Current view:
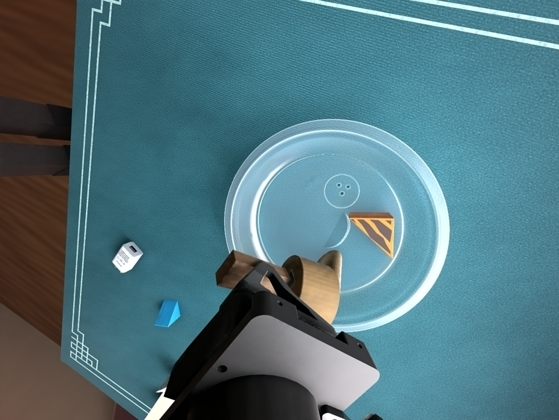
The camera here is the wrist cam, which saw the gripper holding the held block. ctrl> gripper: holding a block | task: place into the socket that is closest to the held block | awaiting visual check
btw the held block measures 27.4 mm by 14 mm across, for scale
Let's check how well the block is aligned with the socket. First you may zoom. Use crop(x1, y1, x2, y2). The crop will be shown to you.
crop(180, 230, 310, 360)
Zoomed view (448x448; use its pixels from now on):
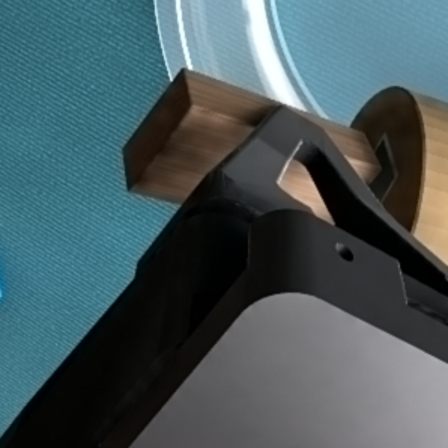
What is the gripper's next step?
Tilt the block's tail end 17.9° away from the camera, pivoting on its leading end. Shift the block 1.6 mm down in the image. Then push it straight in.
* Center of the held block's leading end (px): [343, 185]
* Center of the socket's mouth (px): [364, 198]
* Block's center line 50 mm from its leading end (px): [188, 138]
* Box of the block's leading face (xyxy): [306, 131, 383, 241]
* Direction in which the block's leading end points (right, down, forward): [0.73, 0.40, 0.54]
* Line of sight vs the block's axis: 49.8°
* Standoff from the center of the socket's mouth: 6.8 mm
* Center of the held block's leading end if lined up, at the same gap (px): [342, 191]
